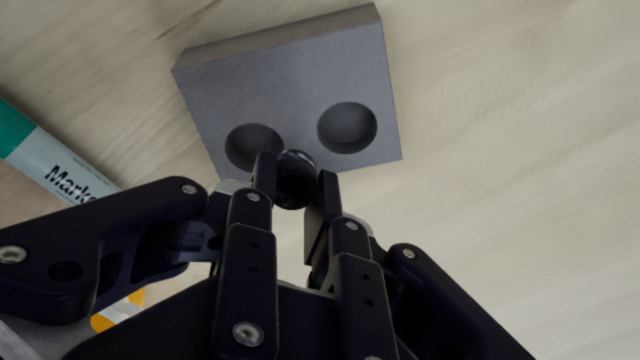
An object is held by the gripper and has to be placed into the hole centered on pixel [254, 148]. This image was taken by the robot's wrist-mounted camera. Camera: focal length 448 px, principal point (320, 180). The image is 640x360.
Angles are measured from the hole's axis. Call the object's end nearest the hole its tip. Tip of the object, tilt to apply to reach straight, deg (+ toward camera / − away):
9°

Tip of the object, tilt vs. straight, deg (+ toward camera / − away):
-9°

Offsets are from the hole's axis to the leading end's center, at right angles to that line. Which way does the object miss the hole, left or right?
right
